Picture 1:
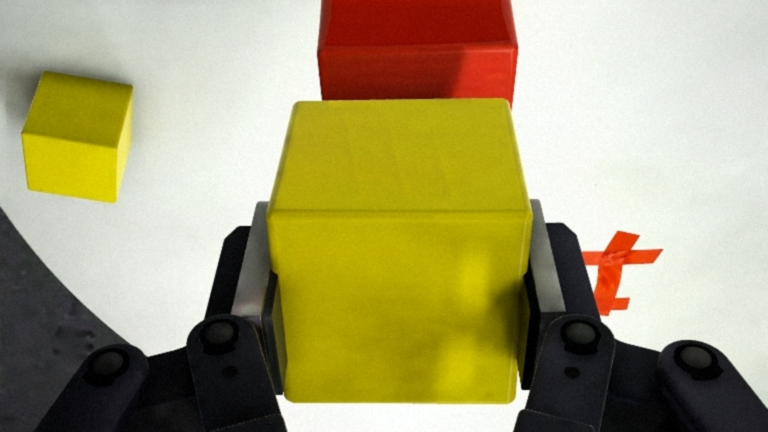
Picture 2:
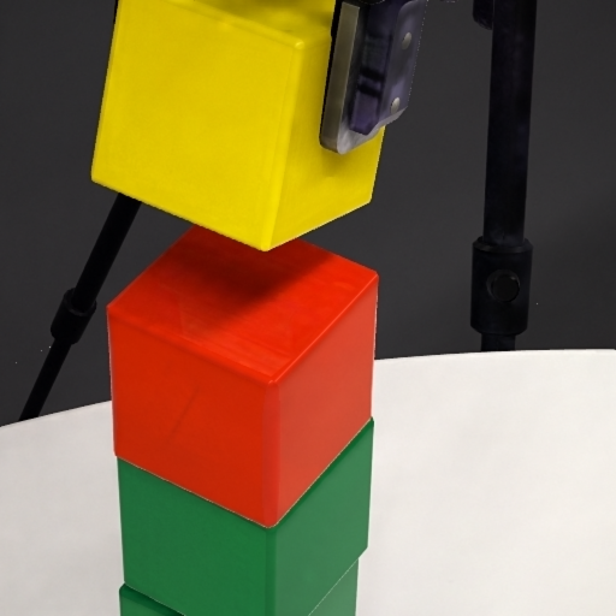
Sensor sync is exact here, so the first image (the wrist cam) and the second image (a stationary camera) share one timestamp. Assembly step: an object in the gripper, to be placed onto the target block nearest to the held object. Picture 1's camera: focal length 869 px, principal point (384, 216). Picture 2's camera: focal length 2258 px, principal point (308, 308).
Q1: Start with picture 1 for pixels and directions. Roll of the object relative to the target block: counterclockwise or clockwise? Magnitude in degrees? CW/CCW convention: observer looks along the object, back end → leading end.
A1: 0 degrees
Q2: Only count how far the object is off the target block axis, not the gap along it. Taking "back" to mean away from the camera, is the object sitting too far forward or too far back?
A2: too far forward
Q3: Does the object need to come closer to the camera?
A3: No.
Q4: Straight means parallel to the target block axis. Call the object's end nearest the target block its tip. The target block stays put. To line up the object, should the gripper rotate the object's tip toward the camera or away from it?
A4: Rotate the tip 19° toward the camera.
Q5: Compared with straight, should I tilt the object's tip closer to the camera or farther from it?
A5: Closer to the camera.
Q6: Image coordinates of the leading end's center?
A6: (400, 189)
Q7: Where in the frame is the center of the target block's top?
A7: (416, 119)
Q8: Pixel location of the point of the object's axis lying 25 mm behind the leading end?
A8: (401, 248)
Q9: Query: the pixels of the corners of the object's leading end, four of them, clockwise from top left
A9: (290, 98), (509, 95), (498, 269), (305, 271)
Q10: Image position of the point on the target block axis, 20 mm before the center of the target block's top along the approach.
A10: (419, 177)
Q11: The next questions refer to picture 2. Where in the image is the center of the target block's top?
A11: (243, 287)
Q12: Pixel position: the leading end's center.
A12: (232, 192)
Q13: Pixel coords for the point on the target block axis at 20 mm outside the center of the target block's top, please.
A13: (243, 223)
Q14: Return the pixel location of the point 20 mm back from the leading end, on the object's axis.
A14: (246, 114)
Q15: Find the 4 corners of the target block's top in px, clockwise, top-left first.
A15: (101, 305), (215, 201), (382, 269), (274, 381)
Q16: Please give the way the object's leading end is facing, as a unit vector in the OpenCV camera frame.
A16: [-0.18, 0.90, 0.40]
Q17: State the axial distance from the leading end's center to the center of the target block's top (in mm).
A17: 25.7
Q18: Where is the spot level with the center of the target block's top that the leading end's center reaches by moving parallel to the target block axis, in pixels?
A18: (233, 275)
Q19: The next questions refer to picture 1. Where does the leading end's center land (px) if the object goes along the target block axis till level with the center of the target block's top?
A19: (399, 113)
